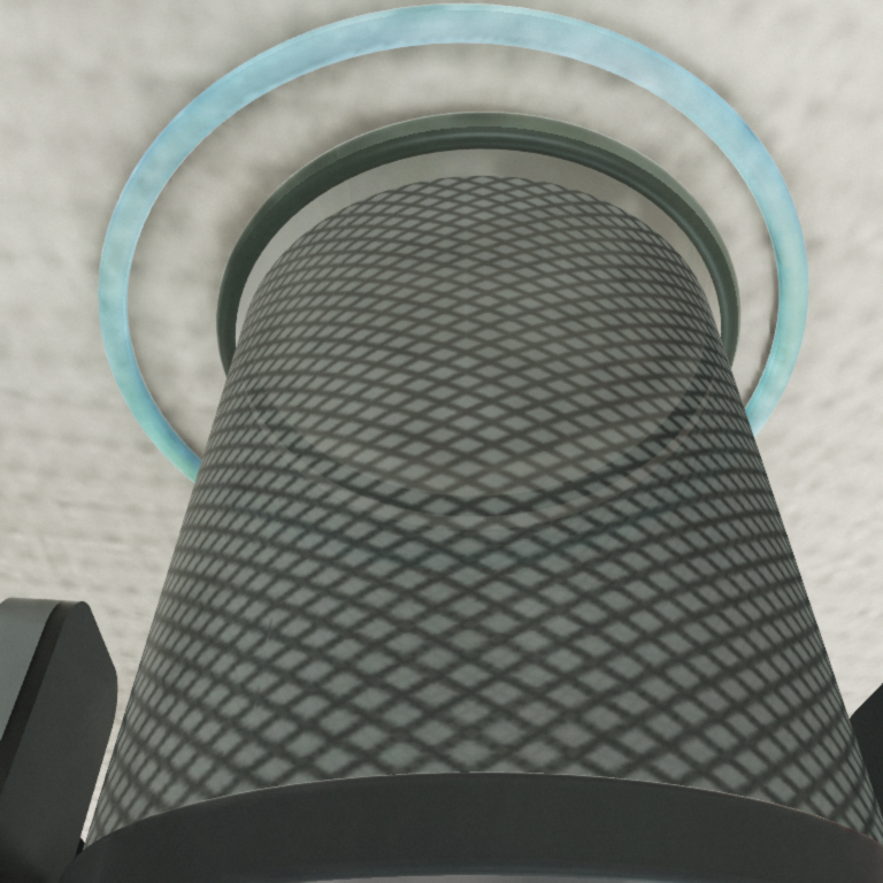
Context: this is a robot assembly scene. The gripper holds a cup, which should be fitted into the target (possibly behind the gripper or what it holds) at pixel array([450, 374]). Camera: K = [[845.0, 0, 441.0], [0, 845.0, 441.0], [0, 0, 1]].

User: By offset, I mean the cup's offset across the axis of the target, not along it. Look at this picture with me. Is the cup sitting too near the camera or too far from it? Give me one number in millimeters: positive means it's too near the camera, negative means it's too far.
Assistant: +9 mm

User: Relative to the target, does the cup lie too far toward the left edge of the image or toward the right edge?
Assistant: It lies too far toward the right edge.
